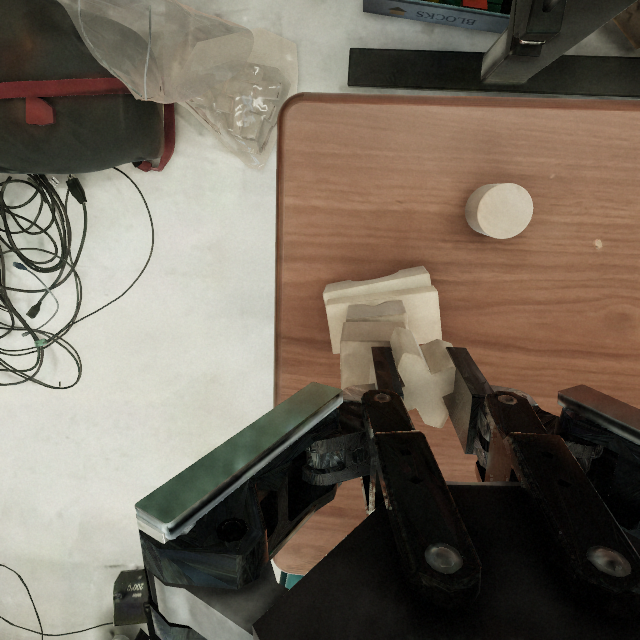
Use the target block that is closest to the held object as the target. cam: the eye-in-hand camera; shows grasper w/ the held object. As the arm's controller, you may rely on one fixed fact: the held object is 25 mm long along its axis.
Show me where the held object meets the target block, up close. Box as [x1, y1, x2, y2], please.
[280, 230, 500, 450]
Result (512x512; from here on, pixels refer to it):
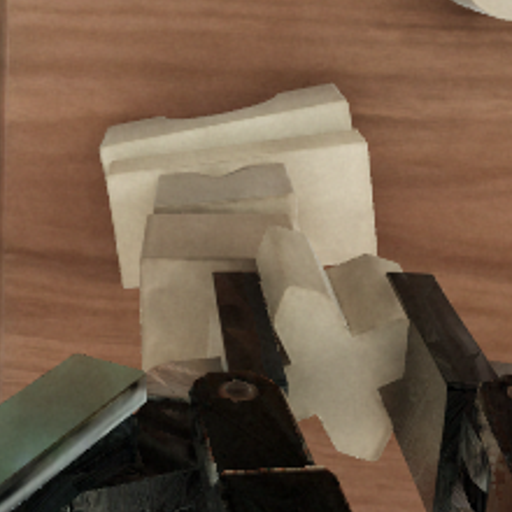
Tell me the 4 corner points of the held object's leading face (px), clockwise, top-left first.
[268, 222], [401, 263], [347, 383], [219, 344]
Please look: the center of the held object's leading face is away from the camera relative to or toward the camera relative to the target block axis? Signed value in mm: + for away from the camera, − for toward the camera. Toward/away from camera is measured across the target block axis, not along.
-5.9
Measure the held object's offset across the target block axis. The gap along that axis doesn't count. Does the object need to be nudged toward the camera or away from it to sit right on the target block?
Away from it
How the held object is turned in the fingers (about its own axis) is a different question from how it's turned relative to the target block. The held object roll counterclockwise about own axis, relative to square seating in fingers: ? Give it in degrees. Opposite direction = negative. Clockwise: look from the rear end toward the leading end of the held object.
-18
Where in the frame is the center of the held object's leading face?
[309, 304]
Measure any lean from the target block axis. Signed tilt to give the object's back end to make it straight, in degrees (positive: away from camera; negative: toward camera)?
-5°
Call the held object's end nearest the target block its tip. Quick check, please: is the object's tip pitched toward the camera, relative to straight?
Yes
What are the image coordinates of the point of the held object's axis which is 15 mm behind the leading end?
[323, 345]
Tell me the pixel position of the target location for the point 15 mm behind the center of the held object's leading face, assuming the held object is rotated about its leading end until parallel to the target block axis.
[318, 338]
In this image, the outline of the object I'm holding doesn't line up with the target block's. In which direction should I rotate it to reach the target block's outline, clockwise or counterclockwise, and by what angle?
Counterclockwise, 20°.
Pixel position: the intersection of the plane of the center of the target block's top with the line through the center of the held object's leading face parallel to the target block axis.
[305, 290]
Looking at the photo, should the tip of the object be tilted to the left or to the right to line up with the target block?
To the right.
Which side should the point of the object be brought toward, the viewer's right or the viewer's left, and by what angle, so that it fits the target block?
The viewer's right, 2°
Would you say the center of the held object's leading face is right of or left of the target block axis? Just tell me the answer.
right
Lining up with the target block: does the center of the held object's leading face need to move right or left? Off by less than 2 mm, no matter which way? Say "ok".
left
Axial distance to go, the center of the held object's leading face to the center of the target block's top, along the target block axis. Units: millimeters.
7.2 mm
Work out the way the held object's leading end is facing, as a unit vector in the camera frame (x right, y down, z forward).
[0.05, -0.34, 0.94]
